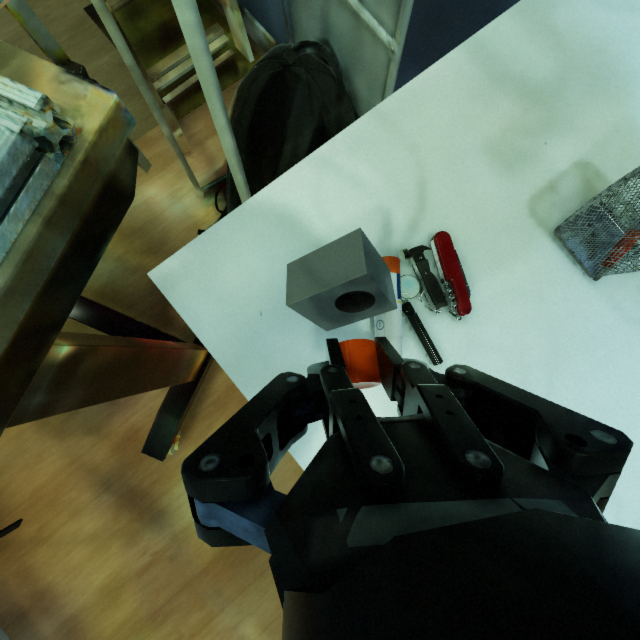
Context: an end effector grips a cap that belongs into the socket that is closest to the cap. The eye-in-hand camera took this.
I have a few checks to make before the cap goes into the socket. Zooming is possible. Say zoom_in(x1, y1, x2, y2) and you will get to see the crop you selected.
zoom_in(250, 230, 420, 400)
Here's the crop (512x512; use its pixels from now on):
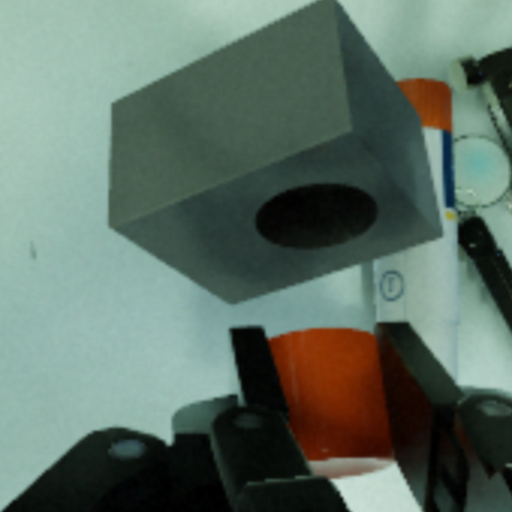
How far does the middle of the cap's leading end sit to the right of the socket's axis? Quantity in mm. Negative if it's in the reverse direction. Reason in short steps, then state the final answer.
Leading end at (314, 348), socket at (316, 218)
Gap along the axis ≈ 32.1 mm
Pushed straight in, it lands at (301, 219)
Its miss has a component of 15.2 px to the left
Scale that way ≈ 4.41 px/mm
Offset = 15.2 / 4.41 = 3.4 mm
Answer: -3.4
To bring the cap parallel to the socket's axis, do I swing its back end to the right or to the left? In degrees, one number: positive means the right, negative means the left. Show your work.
Leading end at (314, 348)
20 mm back along its center line: (325, 443)
If it were straight, that would be at (324, 441)
The difference has a component of 1.2 px to the right
At about 5.04 px/mm, that's 1.2 / 5.04 = 0.2 mm
Its back end leans asin(0.2 / 20) = 1° that way, so its leading end points to the left
Answer: -1
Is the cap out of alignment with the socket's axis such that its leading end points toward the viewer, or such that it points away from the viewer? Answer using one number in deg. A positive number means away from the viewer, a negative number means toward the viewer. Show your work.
If it were straight, the cap would be seen about 67° from end-on
It's seen about 73° from end-on
Its back end leans 73 - 67 = 6° away from the viewer, so its leading end points toward the viewer
Answer: -6
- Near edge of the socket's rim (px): (312, 184)
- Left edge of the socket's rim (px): (255, 225)
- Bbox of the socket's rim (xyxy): [254, 183, 378, 249]
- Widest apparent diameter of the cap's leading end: 130 px
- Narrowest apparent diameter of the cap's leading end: 39 px
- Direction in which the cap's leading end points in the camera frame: [-0.06, -0.92, 0.40]
